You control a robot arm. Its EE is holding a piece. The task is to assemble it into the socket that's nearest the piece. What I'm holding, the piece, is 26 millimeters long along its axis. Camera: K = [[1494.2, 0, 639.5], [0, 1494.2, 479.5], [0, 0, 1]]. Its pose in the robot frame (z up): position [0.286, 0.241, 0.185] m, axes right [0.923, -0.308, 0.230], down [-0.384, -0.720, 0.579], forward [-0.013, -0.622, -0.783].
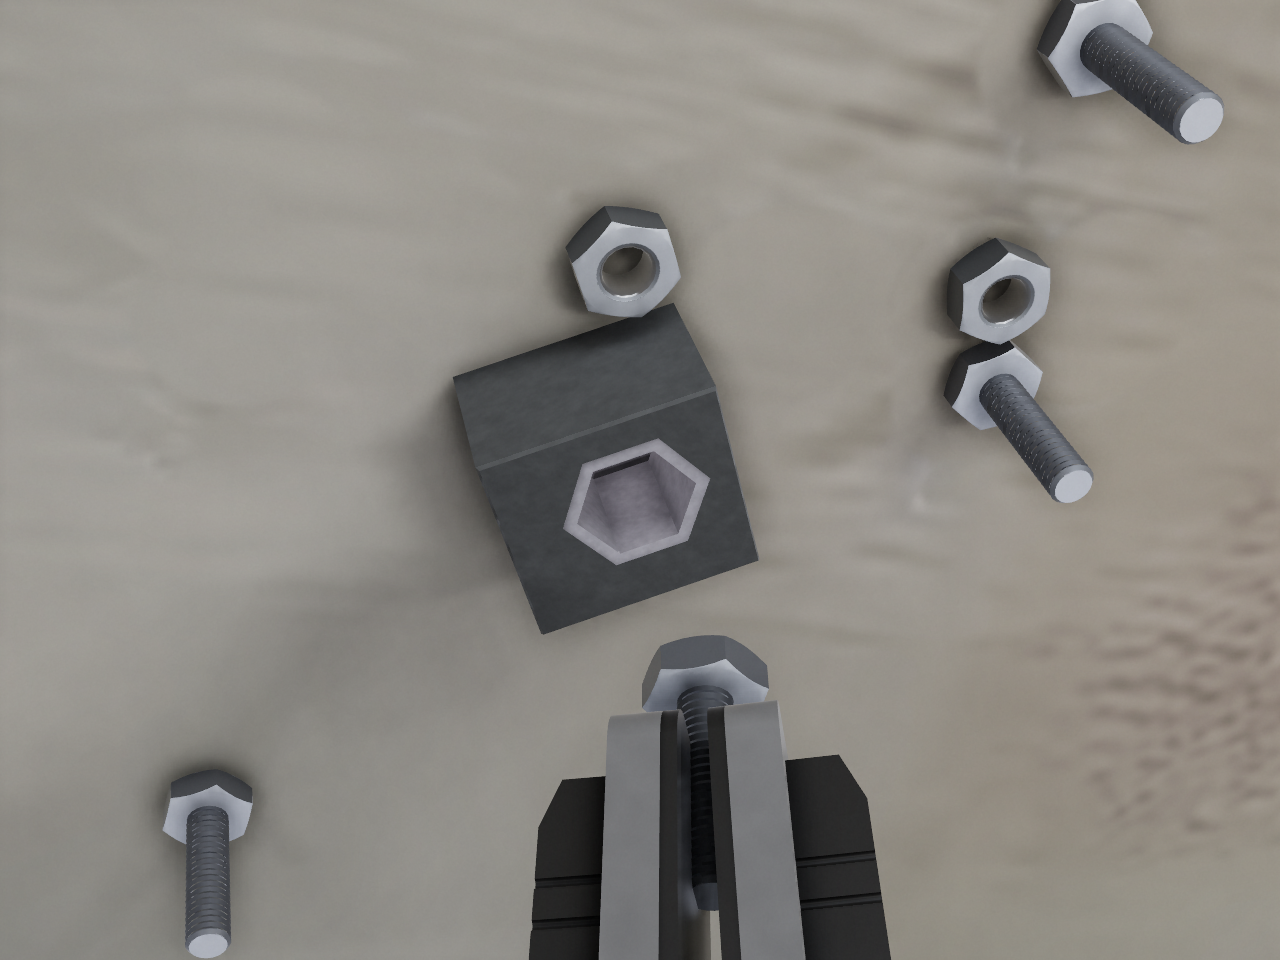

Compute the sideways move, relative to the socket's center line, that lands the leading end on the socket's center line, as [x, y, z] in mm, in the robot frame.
[-0.3, -0.3, 0.0]
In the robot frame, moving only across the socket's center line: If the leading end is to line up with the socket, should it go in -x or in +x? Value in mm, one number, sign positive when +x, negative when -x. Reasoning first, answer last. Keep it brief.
Move right ≈ -0.3 mm, along [1.00, -0.03, 0.00]
Move away from the camera ≈ 0.3 mm, along [-0.03, -1.00, 0.00]
x: -0.3 × 1.0 + 0.3 × -0.03 = -0.3 mm
Answer: -0.3
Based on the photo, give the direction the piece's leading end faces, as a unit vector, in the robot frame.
[0.26, 0.05, -0.96]
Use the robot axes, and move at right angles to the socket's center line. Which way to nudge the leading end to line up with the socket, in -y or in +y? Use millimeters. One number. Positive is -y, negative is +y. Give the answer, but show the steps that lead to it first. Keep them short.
Move right ≈ -0.3 mm, along [1.00, -0.03, 0.00]
Move away from the camera ≈ 0.3 mm, along [-0.03, -1.00, 0.00]
y: -0.3 × -0.03 + 0.3 × -1.0 = -0.3 mm
Answer: 0.3
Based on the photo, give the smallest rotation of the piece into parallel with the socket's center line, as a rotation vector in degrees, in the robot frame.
[-3, 15, 0]
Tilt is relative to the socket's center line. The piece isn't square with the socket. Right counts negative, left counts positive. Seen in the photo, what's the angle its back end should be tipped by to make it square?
-15°
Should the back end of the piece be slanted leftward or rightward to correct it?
It should be slanted rightward.
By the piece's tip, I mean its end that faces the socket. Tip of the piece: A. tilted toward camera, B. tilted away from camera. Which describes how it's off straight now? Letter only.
A
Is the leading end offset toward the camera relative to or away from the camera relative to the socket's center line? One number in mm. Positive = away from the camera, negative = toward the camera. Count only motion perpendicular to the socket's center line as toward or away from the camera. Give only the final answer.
-0.3
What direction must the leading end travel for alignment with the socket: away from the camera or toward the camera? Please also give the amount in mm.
away, 0.3 mm
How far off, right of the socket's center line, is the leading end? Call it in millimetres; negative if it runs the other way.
0.3
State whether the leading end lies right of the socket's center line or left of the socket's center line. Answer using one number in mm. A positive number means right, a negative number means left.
0.3
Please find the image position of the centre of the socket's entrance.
(636, 503)
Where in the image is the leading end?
(703, 670)
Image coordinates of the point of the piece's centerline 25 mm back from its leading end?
(712, 882)
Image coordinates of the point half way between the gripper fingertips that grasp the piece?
(709, 820)
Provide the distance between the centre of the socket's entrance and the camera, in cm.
18.1 cm
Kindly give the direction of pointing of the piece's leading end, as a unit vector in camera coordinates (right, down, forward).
[0.00, -0.70, 0.72]
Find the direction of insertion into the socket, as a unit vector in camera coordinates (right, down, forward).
[-0.23, -0.58, 0.78]
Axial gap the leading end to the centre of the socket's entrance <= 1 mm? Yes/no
no
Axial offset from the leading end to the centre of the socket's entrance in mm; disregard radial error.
30.2 mm
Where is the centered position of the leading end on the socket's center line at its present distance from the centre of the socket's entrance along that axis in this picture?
(702, 673)
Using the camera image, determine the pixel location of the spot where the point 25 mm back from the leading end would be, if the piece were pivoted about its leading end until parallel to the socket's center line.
(775, 855)
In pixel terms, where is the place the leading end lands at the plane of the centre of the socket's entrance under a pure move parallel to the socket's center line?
(638, 501)
